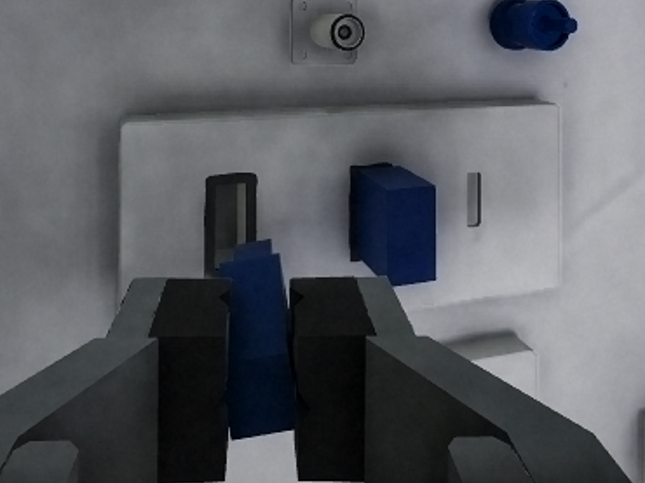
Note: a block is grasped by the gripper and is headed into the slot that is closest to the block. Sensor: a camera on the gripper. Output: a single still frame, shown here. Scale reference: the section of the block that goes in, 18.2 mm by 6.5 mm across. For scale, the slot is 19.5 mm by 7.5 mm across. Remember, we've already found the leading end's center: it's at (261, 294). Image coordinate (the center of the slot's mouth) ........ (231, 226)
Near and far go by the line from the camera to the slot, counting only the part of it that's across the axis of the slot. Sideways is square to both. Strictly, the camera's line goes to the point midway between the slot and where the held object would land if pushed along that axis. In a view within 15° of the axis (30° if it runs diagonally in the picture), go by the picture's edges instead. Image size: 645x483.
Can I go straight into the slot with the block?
No. Swing the block's tail end 13° to the right and 7° further from the camera, pivoting on its leading end. Turn it 10° clockwise, as seen from its tail end. Then push it straight in.
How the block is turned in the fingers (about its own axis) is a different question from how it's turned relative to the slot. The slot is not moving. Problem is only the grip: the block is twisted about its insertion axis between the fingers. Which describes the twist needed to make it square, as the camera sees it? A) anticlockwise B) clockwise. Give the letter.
B
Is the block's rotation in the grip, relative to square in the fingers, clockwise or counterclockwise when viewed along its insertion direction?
Counterclockwise
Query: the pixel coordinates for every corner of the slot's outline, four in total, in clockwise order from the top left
(215, 185), (247, 182), (246, 267), (214, 270)
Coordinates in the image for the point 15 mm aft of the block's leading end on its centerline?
(260, 345)
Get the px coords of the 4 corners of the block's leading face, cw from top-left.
(234, 244), (271, 238), (288, 343), (251, 349)
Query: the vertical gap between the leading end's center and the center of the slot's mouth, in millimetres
31.2
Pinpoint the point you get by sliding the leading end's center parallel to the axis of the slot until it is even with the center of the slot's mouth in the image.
(228, 226)
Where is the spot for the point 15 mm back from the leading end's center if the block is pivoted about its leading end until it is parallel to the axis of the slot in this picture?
(285, 344)
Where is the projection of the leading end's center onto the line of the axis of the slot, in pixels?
(264, 294)
